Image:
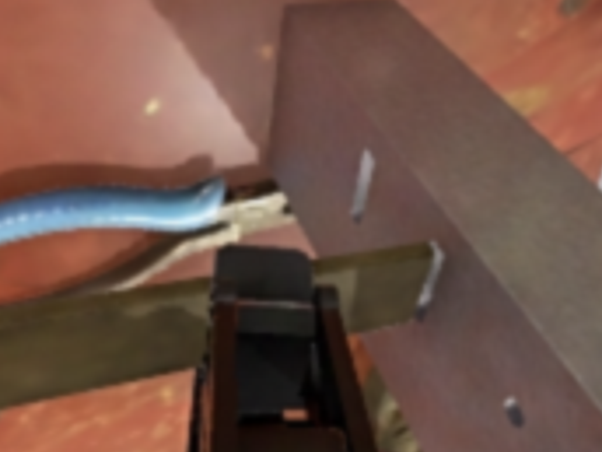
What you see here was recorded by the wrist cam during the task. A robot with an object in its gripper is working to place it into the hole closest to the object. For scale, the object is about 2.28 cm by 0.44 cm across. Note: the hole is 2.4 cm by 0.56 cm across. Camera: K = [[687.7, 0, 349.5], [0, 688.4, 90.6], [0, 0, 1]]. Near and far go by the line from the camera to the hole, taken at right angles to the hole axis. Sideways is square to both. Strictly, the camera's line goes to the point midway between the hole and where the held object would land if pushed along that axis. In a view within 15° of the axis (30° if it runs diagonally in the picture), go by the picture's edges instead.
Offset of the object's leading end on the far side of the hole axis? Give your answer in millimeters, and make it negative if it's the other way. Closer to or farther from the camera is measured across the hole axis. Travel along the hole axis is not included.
-3.5
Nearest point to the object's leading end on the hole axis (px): (414, 286)
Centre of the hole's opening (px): (426, 283)
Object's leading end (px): (421, 282)
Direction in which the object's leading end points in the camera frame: [0.90, -0.04, 0.44]
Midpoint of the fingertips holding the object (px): (247, 306)
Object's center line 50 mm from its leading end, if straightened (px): (206, 339)
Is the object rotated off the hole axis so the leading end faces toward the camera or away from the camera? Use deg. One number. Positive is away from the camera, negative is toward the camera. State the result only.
2
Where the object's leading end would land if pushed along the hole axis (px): (432, 279)
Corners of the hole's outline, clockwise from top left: (430, 237), (443, 254), (421, 326), (410, 308)
